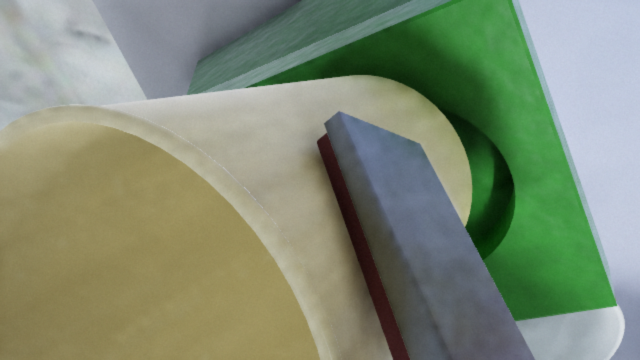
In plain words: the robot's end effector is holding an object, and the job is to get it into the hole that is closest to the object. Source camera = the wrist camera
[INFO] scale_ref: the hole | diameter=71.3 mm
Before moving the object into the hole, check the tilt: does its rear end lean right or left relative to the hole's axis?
Left

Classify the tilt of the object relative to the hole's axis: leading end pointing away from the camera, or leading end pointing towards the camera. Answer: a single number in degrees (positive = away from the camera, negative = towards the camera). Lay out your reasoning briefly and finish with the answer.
Leading end at (365, 182)
50 mm back along its center line: (287, 237)
If it were straight, that would be at (323, 285)
The difference has a component of 27.2 px towards the camera
At about 2.99 px/mm, that's 27.2 / 2.99 = 9.1 mm
Its rear end leans asin(9.1 / 50) = 10° that way, so its leading end points away from the camera
So: +10

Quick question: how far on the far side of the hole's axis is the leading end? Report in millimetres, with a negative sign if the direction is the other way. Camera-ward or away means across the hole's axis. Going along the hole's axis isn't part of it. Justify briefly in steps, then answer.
Leading end at (365, 182), hole at (404, 198)
Gap along the axis ≈ 10.6 mm
Pushed straight in, it lands at (372, 165)
Its miss has a component of 20.4 px towards the camera
Scale that way ≈ 2.48 px/mm
Offset = 20.4 / 2.48 = 8.2 mm
So: -8.2

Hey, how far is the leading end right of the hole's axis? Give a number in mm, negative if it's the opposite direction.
-13.8

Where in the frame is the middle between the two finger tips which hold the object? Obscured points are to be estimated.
(228, 253)

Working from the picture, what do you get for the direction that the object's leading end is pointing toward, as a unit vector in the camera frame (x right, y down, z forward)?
[0.45, -0.27, 0.85]

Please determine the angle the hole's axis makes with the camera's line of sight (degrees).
34°
